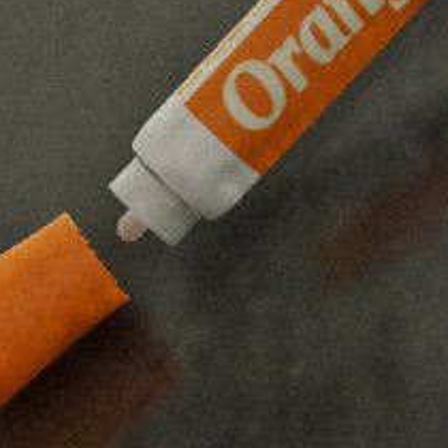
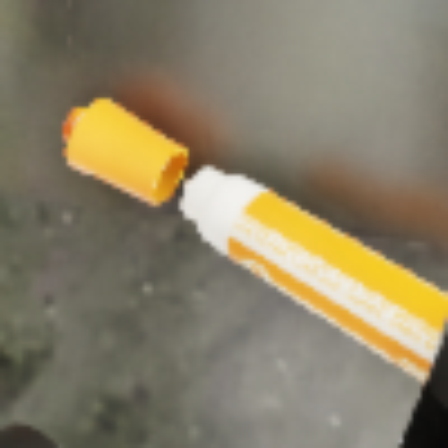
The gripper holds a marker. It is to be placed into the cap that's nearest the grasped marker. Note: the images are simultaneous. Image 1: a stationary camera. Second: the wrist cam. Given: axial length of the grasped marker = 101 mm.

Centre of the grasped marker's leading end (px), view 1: (121, 237)
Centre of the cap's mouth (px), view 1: (97, 256)
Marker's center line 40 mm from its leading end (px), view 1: (317, 27)
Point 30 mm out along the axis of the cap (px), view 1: (271, 129)
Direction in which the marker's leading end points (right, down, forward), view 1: [-0.68, 0.73, 0.09]
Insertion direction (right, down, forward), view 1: [-0.81, 0.59, 0.01]
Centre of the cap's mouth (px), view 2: (170, 176)
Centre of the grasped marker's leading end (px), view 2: (185, 184)
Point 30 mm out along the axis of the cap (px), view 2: (281, 238)
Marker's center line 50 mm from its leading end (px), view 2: (367, 295)
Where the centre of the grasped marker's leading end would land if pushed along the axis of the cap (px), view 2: (170, 175)
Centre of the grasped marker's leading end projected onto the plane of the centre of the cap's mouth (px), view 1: (96, 255)

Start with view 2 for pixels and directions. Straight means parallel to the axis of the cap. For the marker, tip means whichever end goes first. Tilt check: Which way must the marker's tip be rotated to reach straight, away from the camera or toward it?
The tip must be rotated 12° toward the camera.

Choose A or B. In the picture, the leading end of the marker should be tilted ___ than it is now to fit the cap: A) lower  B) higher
A

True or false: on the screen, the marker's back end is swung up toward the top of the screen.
False
